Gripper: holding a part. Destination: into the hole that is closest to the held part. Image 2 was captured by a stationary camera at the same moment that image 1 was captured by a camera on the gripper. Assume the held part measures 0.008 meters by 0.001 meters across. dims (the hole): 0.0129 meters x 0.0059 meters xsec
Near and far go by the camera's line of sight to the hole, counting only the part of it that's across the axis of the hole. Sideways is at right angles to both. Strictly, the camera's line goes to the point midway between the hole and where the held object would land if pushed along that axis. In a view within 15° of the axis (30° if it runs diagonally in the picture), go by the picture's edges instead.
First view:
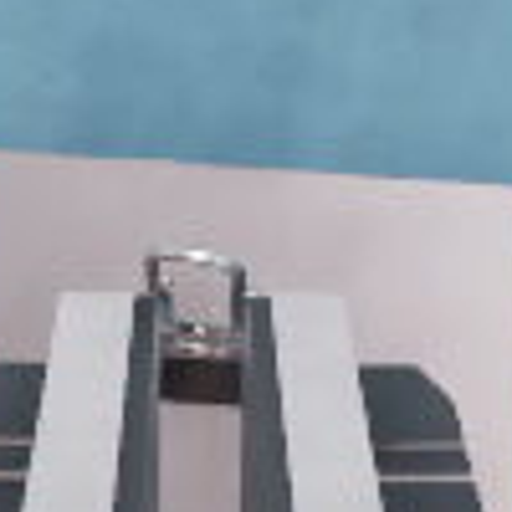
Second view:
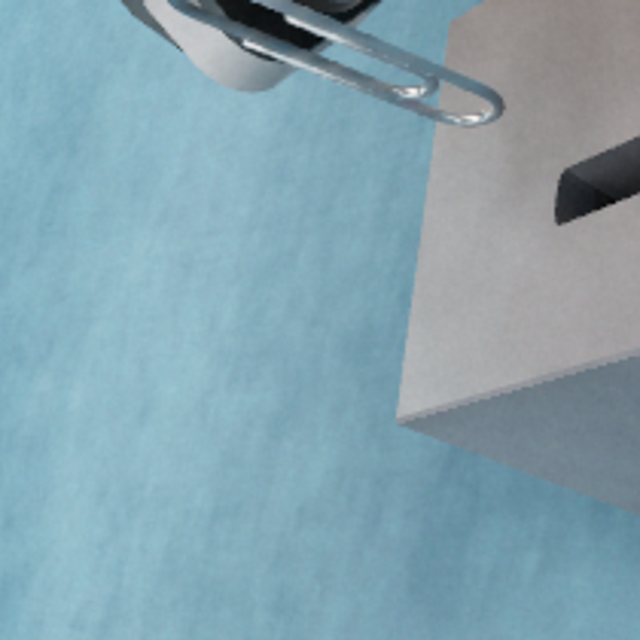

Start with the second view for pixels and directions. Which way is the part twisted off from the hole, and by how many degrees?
Clockwise, 5.7°
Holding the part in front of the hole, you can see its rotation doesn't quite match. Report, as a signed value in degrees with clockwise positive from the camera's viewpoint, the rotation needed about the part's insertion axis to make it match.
-5.7 degrees
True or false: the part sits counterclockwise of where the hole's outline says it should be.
False.
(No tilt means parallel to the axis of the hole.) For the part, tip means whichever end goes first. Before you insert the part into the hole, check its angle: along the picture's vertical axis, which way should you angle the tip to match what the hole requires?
Down
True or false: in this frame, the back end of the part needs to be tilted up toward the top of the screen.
True
